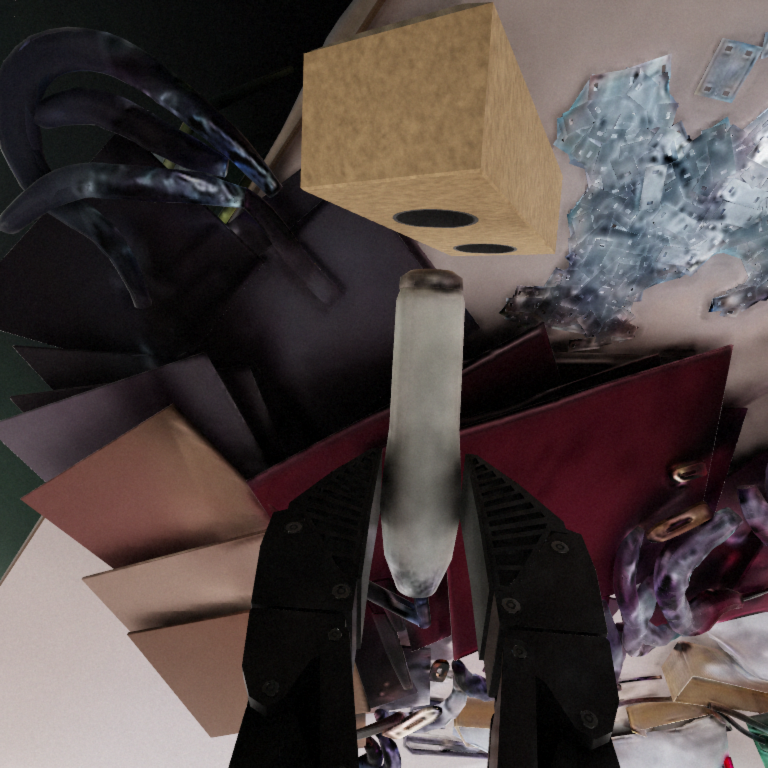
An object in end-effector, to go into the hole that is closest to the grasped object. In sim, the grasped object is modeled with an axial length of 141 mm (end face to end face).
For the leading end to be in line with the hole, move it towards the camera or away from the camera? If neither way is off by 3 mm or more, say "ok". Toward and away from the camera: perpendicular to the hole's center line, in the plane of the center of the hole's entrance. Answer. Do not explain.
Away
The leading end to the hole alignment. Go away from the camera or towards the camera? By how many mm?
Away, 7 mm
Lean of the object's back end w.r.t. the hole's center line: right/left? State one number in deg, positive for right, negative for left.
1
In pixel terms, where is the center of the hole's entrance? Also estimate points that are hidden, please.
(435, 219)
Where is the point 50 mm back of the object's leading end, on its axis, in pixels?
(425, 406)
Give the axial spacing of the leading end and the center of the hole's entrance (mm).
20 mm
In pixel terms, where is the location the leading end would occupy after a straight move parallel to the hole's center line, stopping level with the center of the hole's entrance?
(435, 215)
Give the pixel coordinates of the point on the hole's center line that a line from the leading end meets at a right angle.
(431, 273)
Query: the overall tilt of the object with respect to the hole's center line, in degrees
1 deg
